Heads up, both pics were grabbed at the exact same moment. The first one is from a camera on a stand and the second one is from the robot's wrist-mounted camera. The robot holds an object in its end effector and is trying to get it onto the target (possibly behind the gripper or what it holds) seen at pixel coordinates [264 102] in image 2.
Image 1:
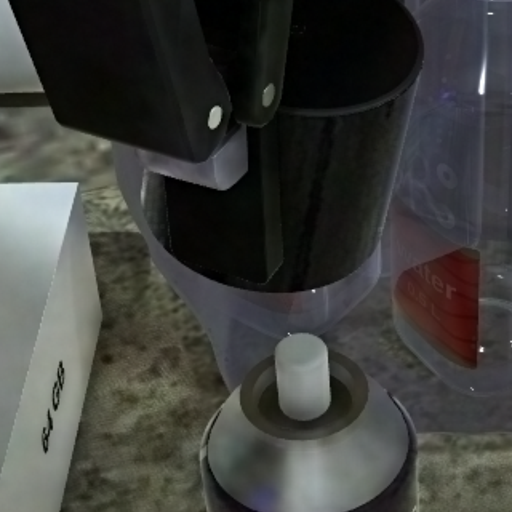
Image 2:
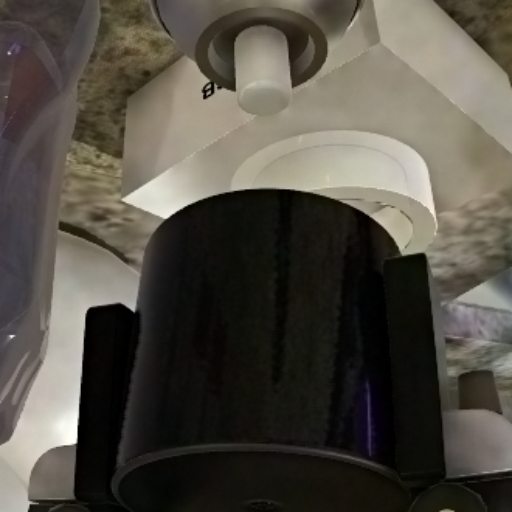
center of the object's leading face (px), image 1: (263, 204)
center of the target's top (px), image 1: (300, 348)
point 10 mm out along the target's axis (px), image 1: (298, 315)
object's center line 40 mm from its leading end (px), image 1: (290, 57)
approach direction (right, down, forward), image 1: [0.02, 0.79, 0.61]
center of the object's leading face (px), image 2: (273, 276)
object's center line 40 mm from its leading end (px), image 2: (264, 465)
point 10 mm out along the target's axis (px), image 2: (266, 140)
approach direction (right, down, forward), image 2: [-0.03, -0.91, 0.42]
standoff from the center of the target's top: 37.1 mm
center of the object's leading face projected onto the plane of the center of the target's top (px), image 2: (265, 124)
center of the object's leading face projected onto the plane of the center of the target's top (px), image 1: (274, 331)
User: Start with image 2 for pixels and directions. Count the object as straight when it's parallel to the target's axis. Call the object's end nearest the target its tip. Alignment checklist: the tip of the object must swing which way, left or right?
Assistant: left
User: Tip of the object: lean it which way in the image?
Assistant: Left
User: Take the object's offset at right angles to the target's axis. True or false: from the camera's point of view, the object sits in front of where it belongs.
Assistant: False
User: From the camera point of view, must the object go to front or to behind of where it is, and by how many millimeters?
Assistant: To front, 8.2 mm
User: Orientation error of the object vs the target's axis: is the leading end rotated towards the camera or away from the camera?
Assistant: away
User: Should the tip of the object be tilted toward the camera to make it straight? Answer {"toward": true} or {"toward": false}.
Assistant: {"toward": true}
